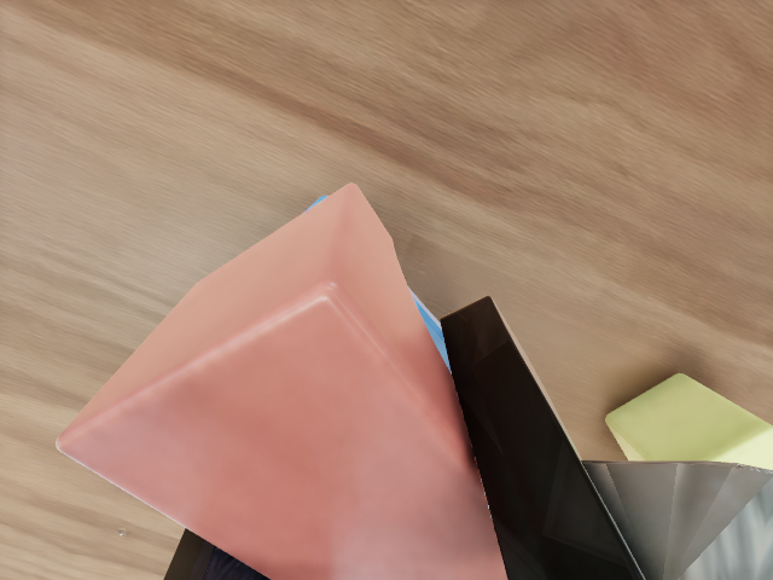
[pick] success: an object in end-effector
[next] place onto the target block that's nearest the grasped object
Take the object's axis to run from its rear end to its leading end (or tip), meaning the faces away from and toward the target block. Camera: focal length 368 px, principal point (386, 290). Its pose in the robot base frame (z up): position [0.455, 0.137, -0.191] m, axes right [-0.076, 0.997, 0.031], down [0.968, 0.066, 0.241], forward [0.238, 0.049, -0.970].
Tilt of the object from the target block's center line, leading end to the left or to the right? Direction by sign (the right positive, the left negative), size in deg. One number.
0
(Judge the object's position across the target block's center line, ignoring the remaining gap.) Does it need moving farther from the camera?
Yes.
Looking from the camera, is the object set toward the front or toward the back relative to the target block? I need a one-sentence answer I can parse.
It is set toward the front.
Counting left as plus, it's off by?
-3 mm
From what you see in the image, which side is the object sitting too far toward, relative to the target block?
The right
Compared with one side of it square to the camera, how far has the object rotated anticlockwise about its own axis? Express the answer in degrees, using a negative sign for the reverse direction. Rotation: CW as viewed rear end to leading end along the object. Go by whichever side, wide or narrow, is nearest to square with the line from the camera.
32
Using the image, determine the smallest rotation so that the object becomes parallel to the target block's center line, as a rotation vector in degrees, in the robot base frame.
[1, -15, 0]
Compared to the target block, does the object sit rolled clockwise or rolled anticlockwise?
Clockwise
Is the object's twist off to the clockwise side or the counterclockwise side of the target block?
clockwise
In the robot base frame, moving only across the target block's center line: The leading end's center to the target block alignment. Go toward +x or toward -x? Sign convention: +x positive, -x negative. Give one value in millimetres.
2
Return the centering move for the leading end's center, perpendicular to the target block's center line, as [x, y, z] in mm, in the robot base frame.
[2.1, -2.4, 0.0]
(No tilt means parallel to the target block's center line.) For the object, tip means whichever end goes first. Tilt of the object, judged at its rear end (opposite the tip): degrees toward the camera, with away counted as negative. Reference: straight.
-15°
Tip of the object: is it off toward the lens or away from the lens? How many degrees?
Toward the lens, 15°
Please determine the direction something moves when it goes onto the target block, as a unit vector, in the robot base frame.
[0.00, 0.00, -1.00]
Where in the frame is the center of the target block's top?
(368, 345)
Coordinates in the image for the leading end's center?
(381, 368)
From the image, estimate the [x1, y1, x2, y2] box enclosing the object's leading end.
[195, 177, 521, 483]
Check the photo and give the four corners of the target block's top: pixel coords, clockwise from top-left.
(219, 285), (324, 191), (502, 400), (404, 472)
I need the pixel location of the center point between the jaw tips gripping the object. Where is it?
(382, 403)
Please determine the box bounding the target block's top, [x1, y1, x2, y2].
[219, 191, 502, 472]
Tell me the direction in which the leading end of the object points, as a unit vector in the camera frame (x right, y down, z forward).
[-0.02, -0.49, 0.87]
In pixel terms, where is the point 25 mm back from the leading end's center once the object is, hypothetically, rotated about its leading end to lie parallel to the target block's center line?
(385, 469)
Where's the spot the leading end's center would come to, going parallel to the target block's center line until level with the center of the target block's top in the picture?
(379, 337)
